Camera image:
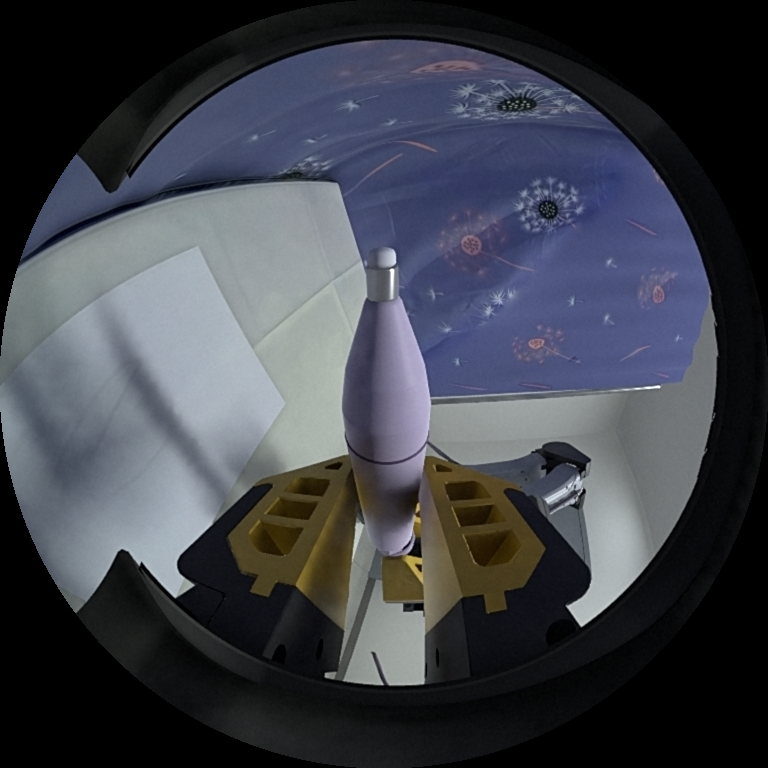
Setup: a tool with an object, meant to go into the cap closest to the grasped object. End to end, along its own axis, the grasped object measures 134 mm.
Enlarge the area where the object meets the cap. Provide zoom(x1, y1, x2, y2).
zoom(330, 480, 430, 580)
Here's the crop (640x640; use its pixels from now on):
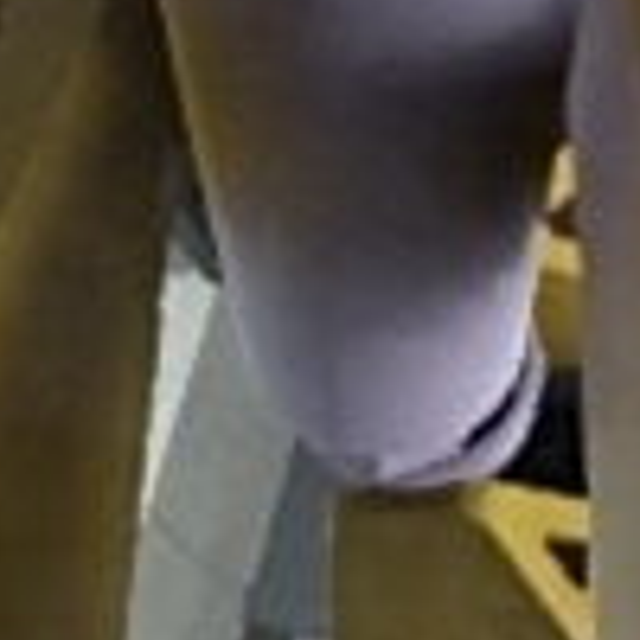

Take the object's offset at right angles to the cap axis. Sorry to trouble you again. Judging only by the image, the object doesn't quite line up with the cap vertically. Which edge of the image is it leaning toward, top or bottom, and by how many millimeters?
Bottom, 3.2 mm

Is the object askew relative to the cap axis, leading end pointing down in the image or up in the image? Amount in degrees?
down, 5°

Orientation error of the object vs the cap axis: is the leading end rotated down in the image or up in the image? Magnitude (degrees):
down, 5°

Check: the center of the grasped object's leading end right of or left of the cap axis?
left

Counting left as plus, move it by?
-2.7 mm
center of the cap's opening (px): (416, 360)
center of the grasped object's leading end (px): (384, 386)
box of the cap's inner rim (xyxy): [309, 264, 523, 460]
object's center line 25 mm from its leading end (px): (381, 280)
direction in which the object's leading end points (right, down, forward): [0.03, 0.79, 0.61]
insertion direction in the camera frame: [0.03, 0.73, 0.68]

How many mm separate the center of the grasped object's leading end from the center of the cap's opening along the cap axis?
Can't tell exactly from nearly end-on: about 0 to 16 mm. A look from the side would settle it.
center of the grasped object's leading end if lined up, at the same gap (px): (416, 350)
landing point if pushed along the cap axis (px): (385, 396)
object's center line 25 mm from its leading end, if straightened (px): (380, 307)
